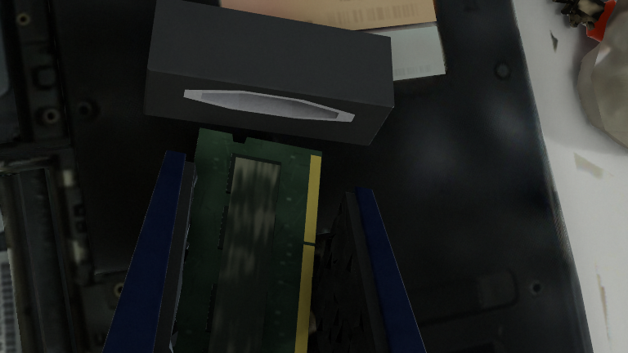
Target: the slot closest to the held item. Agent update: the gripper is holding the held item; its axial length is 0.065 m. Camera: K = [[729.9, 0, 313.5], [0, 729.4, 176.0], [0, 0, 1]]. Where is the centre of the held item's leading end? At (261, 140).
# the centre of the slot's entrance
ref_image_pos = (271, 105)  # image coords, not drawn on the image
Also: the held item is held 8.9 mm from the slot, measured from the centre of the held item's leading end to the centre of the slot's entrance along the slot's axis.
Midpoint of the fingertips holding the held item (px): (257, 227)
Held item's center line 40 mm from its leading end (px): (241, 304)
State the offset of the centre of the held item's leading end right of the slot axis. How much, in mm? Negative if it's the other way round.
-1.9
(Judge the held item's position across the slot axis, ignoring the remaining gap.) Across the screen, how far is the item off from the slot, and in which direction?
1.9 mm to the left
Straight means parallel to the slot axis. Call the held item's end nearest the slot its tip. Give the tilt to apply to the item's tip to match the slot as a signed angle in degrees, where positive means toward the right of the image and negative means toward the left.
-4°
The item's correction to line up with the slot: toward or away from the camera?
Toward
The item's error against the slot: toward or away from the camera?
Away
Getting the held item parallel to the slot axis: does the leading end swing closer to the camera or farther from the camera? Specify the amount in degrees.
Closer, 1°
